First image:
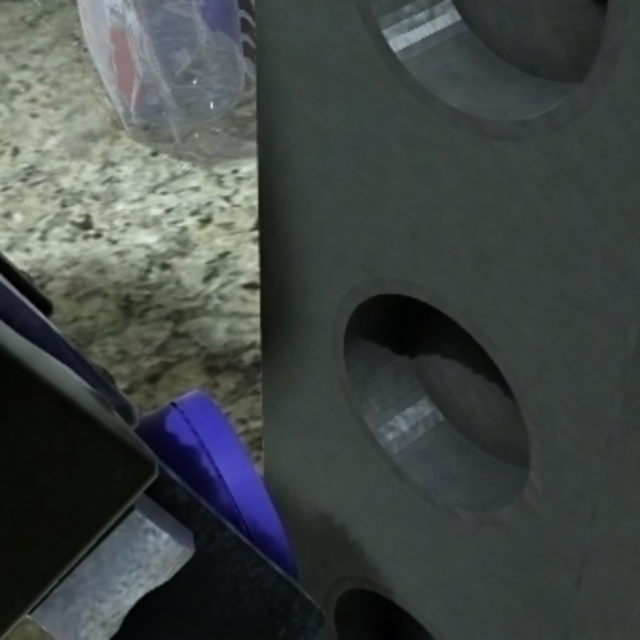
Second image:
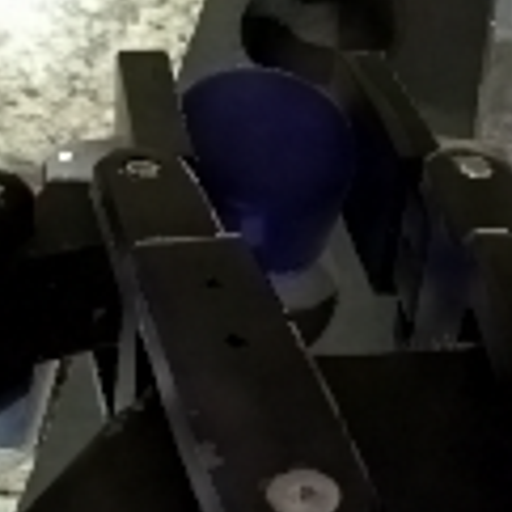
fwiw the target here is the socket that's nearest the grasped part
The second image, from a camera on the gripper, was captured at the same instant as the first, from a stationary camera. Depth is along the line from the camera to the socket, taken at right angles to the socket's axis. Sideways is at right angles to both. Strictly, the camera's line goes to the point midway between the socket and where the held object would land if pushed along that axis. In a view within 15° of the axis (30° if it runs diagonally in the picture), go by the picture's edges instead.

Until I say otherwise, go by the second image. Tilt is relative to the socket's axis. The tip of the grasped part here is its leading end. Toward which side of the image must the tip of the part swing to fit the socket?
Right

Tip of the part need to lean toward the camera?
No

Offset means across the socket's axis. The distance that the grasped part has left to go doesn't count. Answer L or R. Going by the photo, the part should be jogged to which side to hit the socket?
L

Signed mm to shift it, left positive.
3.0 mm

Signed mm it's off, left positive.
-3.0 mm

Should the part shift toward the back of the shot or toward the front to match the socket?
Toward the back

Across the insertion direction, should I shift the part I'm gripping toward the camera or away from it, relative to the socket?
I should shift it away from the camera.

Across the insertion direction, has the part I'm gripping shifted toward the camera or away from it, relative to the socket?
It has shifted toward the camera.
